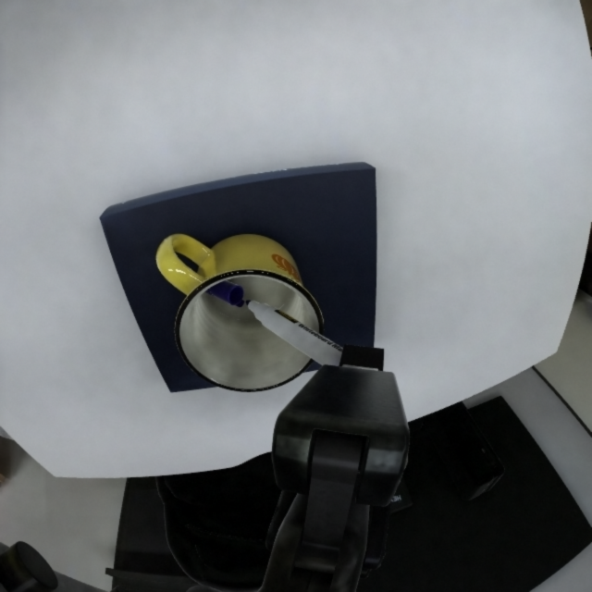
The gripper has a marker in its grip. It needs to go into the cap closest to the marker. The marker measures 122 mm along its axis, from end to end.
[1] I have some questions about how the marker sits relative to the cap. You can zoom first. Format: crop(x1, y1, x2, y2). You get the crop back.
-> crop(200, 260, 300, 360)
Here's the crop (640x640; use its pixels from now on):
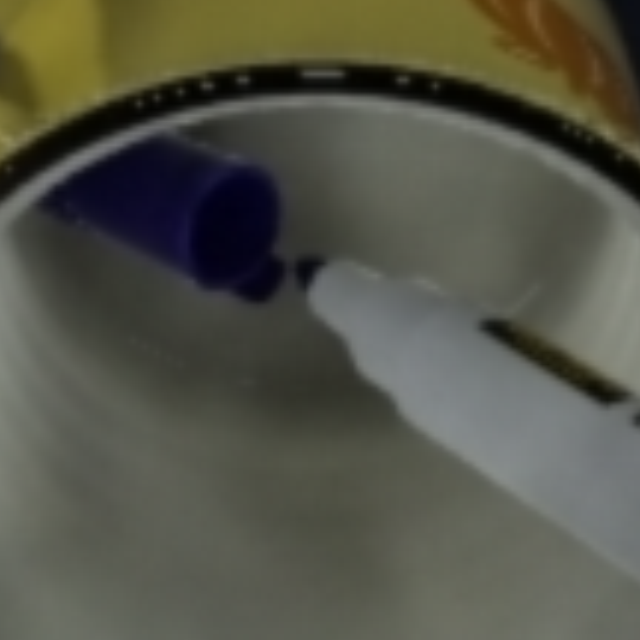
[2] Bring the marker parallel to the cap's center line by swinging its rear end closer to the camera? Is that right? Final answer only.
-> no
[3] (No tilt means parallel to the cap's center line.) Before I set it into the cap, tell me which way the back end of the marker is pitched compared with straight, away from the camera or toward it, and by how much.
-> Toward the camera by 6°
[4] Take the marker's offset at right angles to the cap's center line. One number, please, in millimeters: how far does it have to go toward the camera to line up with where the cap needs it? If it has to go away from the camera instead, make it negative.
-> +4.6 mm
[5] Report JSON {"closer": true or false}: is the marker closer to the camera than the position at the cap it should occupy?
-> {"closer": false}
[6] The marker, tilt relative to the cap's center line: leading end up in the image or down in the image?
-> up
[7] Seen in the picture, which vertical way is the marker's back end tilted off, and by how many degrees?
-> Down, 6°
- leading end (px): (297, 264)
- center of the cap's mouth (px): (233, 228)
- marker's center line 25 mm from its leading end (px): (428, 349)
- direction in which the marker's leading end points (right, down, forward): [-0.67, -0.36, 0.65]
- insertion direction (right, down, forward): [-0.78, -0.29, 0.56]
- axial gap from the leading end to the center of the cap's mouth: 7.4 mm
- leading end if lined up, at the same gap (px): (275, 246)
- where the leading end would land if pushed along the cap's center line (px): (255, 245)
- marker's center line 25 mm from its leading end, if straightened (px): (453, 332)
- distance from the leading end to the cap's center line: 4.7 mm
